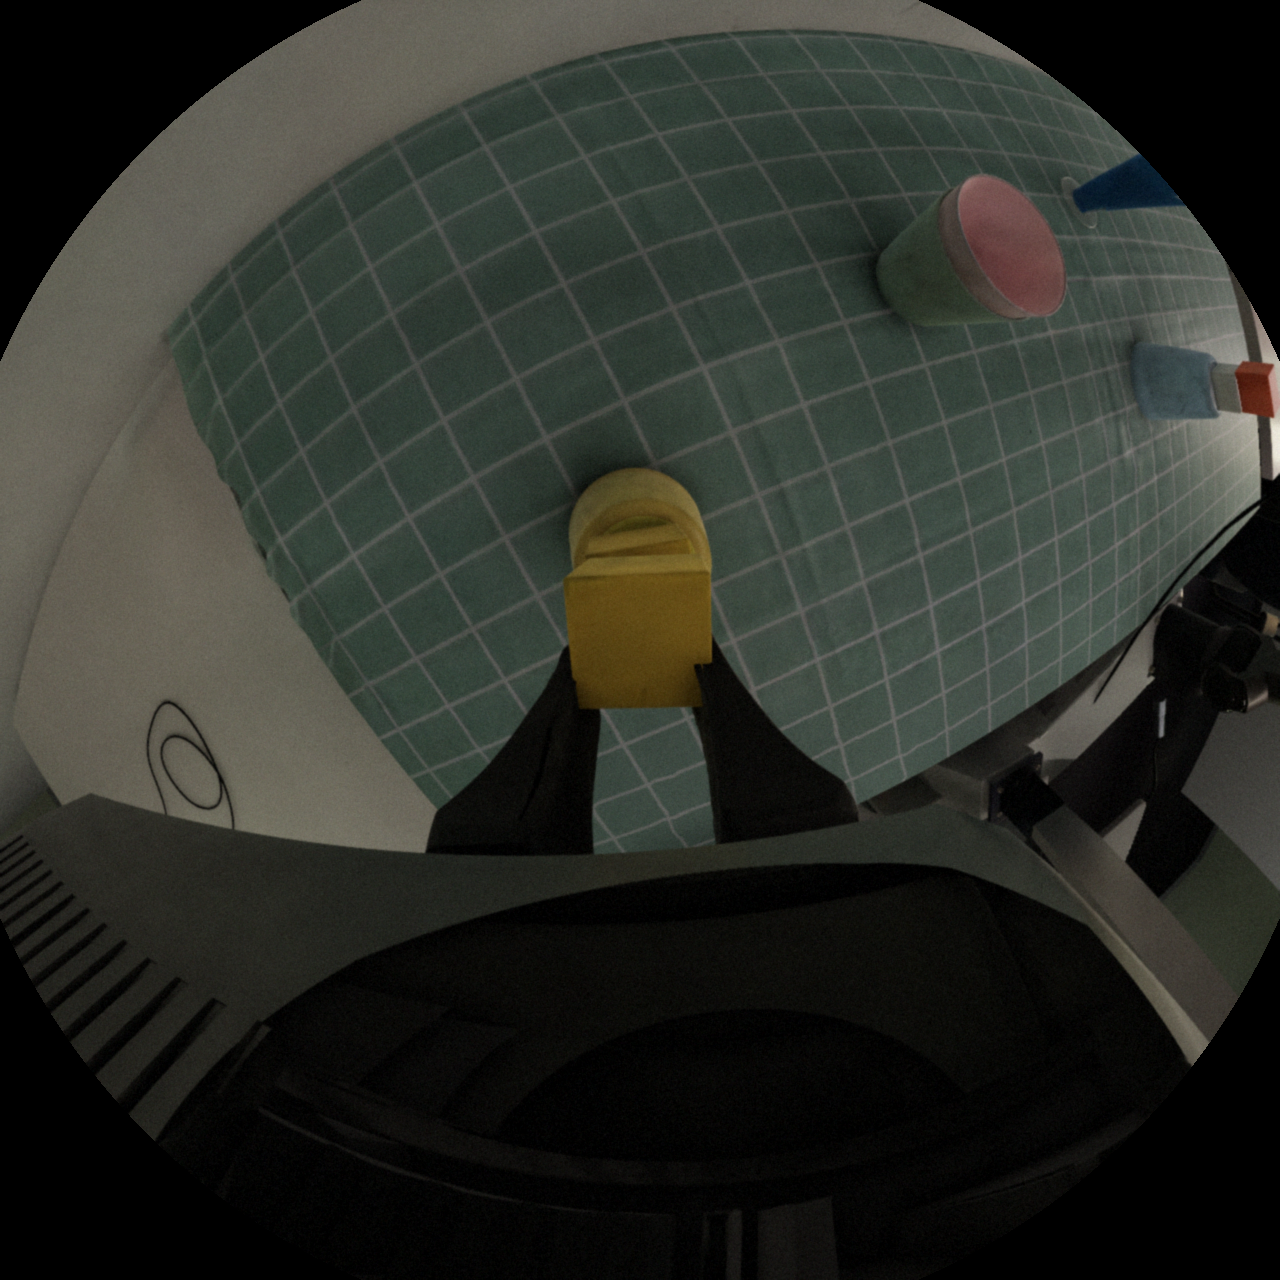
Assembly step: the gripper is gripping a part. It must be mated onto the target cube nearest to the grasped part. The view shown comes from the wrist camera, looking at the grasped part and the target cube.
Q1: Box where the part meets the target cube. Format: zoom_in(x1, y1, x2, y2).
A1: zoom_in(530, 500, 730, 700)
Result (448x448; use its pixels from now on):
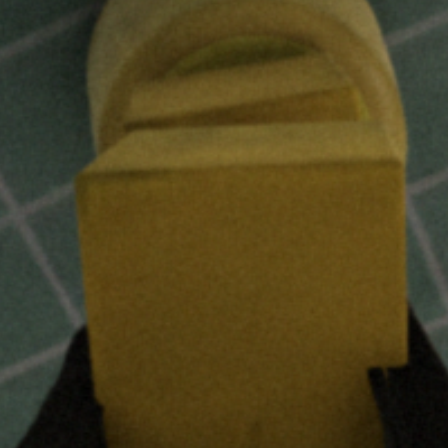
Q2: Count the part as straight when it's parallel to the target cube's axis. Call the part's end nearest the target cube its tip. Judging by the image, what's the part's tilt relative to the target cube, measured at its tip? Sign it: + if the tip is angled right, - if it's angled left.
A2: 5°
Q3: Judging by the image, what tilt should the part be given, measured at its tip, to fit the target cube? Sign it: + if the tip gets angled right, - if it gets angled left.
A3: -5°
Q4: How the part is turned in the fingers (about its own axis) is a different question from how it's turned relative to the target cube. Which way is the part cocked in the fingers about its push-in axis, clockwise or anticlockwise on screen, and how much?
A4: clockwise, 5°
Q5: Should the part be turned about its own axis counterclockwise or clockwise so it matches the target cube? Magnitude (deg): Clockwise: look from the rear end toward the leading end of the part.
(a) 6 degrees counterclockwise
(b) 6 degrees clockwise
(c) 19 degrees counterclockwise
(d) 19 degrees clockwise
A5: a
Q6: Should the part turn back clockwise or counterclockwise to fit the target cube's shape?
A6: counterclockwise
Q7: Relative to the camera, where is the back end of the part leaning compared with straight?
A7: Toward the camera
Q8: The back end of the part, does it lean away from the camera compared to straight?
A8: No
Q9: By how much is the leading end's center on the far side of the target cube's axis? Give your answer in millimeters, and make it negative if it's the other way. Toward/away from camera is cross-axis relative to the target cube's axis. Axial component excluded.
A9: 0.5
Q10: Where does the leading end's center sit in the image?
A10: (261, 247)
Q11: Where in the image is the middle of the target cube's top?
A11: (257, 215)
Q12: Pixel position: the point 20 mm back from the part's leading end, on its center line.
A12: (253, 286)
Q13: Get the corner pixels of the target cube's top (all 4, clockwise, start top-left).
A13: (120, 123), (358, 84), (386, 301), (163, 338)
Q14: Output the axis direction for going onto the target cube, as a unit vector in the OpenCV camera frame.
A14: [-0.04, -0.38, 0.92]
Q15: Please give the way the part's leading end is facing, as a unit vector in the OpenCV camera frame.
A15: [0.07, -0.30, 0.95]
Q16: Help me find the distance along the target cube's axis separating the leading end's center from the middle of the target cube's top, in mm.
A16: 13.2
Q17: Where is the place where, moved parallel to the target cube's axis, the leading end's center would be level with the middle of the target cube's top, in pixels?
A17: (256, 218)
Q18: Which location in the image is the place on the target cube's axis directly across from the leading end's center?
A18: (262, 243)
